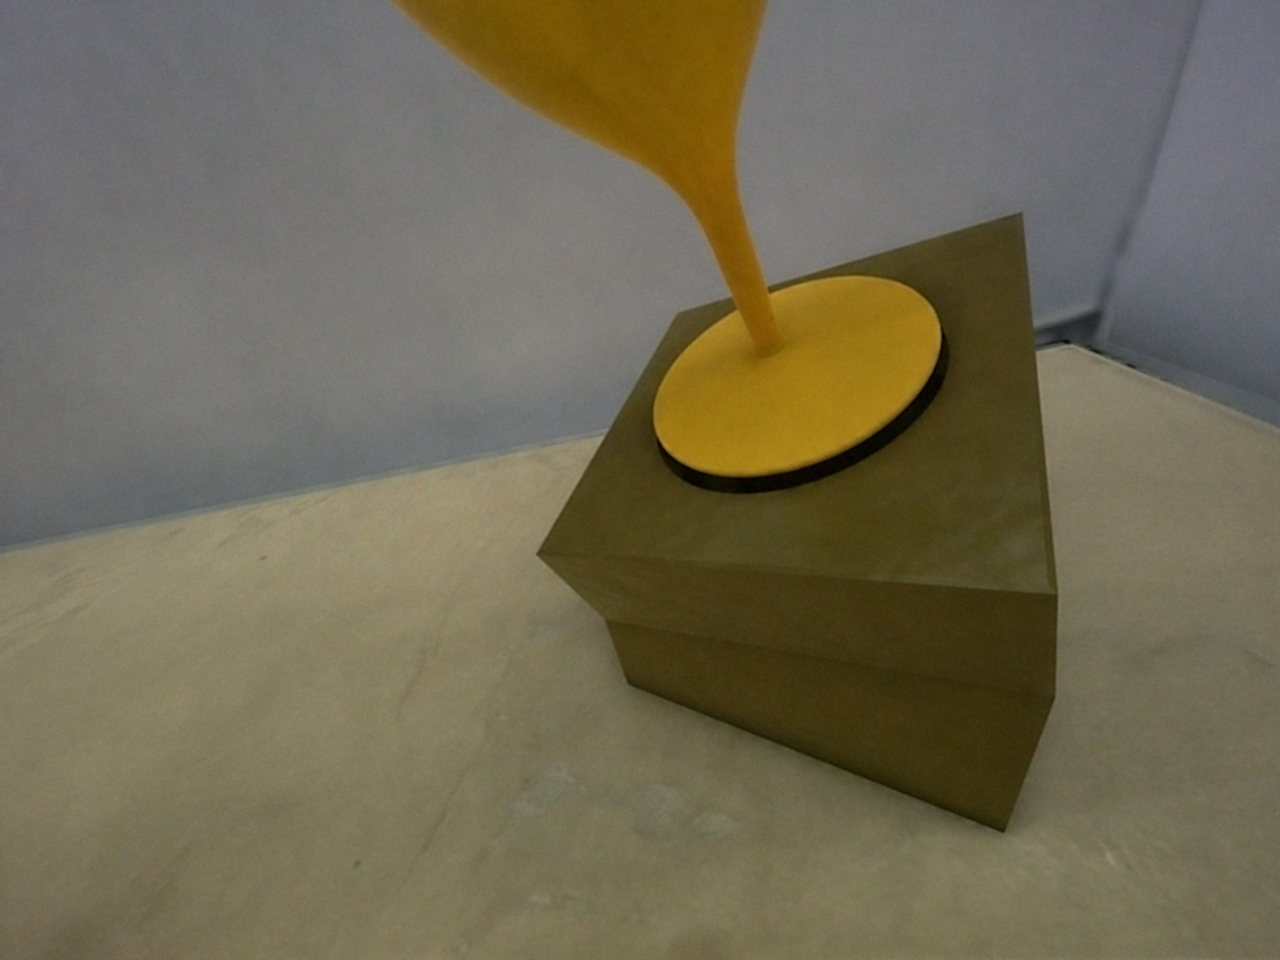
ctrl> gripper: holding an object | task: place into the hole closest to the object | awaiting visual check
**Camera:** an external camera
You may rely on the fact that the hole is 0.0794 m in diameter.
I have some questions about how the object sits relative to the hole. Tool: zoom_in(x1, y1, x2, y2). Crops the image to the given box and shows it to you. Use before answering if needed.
zoom_in(530, 60, 1160, 690)
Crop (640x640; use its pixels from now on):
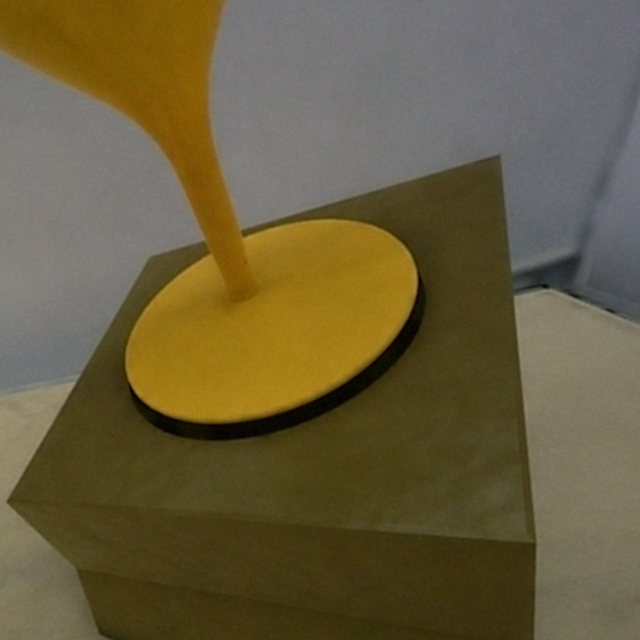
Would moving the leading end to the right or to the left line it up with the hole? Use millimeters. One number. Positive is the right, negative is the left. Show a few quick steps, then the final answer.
Leading end at [253, 316], hole at [257, 330]
Gap along the axis ≈ 4.4 mm
Pushed straight in, it lands at [258, 328]
Its miss has a component of 2.3 px to the right
Scale that way ≈ 3.84 px/mm
Offset = 2.3 / 3.84 = 0.6 mm
So: -0.6
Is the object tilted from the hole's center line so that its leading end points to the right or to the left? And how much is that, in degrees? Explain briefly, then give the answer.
Leading end at [253, 316]
50 mm back along its center line: [184, 134]
If it were straight, that would be at [179, 131]
The difference has a component of 3.0 px to the right
At about 5.09 px/mm, that's 3.0 / 5.09 = 0.6 mm
Its tail end leans asin(0.6 / 50) = 1° that way, so its leading end points to the left
So: Left, 1°
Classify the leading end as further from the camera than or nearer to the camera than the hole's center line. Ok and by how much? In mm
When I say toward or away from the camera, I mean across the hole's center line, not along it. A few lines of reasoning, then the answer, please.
Leading end at [253, 316], hole at [257, 330]
Gap along the axis ≈ 4.4 mm
Pushed straight in, it lands at [258, 328]
Its miss has a component of 0.7 px further from the camera
Scale that way ≈ 2.04 px/mm
Offset = 0.7 / 2.04 = 0.3 mm
So: Further, 0.3 mm
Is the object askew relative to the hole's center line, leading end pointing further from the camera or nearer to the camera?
Further
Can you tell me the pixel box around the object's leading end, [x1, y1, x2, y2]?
[128, 226, 416, 426]
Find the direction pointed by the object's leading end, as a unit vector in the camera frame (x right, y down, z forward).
[0.47, 0.62, 0.63]
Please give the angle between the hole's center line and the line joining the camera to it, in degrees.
56°
